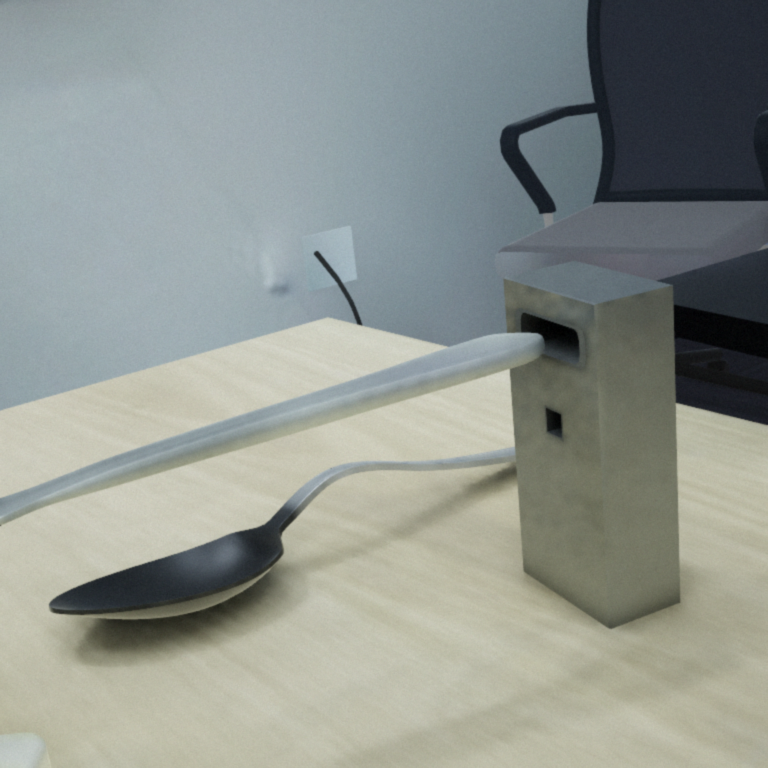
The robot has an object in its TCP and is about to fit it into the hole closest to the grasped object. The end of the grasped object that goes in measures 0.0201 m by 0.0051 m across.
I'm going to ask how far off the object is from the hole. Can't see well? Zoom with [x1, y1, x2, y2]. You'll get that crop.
[250, 140, 690, 580]
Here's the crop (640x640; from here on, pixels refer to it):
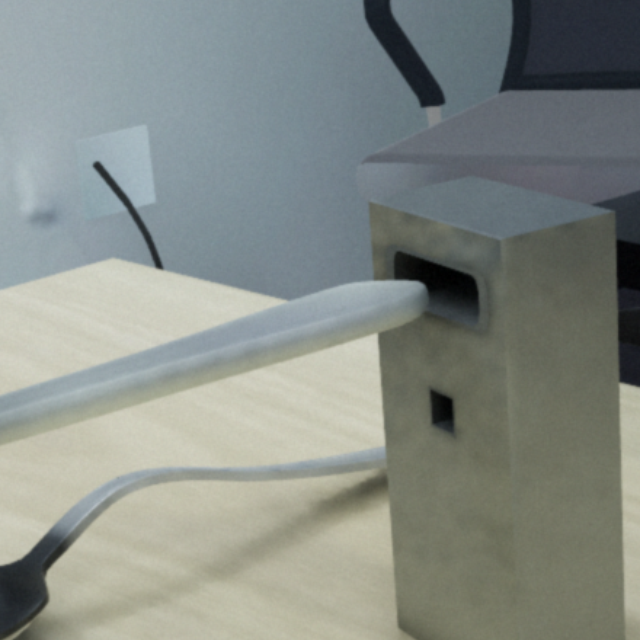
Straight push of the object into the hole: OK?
No. Swing the object's rear end 3 degrees up in the image, pivoting on its leading end. Turn it 7 degrees clockwise, as seen from its rear end. Then guide it straight in.
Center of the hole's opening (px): (435, 288)
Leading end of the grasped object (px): (419, 290)
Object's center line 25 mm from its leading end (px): (284, 331)
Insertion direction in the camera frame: [0.89, -0.23, 0.41]
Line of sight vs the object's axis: 60 degrees
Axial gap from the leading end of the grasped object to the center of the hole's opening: 3 mm
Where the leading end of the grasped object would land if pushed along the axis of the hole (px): (436, 285)
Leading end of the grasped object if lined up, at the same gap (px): (418, 292)
